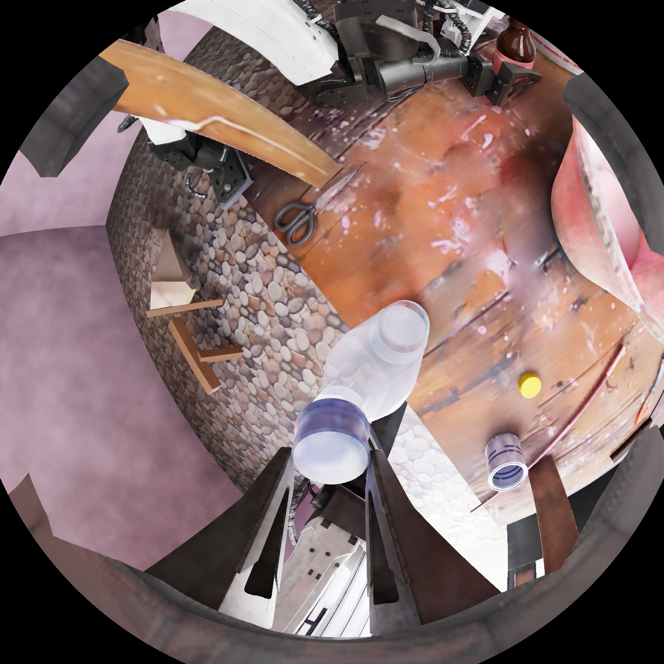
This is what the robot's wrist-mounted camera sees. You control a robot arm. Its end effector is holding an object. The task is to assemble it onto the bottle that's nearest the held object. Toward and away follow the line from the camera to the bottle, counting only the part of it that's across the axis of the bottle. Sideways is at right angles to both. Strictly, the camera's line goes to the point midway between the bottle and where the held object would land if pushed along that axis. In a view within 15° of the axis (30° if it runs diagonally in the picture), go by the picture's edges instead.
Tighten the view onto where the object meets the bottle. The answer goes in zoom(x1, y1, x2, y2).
zoom(280, 370, 390, 480)
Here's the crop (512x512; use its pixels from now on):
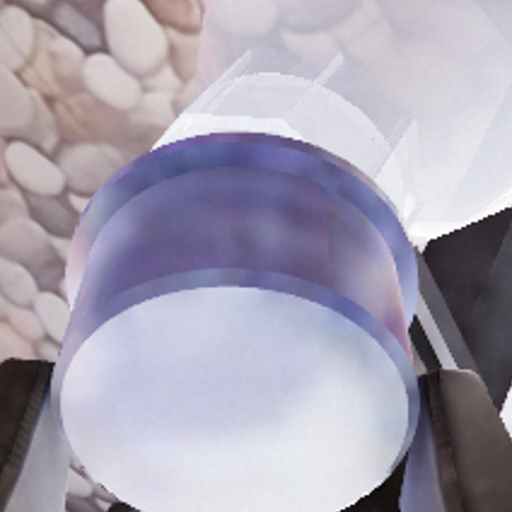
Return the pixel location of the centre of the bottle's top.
(251, 229)
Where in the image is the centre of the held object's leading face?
(242, 280)
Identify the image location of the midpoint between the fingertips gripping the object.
(236, 406)
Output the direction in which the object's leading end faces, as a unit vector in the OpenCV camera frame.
[0.03, -0.23, 0.97]
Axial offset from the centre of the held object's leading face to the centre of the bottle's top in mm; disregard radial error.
7.3 mm
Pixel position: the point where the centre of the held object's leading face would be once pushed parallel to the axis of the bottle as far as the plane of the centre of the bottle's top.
(272, 241)
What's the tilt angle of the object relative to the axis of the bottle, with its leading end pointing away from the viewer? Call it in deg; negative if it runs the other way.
13
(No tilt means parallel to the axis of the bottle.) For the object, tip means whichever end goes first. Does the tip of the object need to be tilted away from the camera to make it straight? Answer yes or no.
no
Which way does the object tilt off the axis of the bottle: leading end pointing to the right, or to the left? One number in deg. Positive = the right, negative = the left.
-19
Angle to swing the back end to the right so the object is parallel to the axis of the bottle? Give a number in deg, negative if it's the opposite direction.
-19
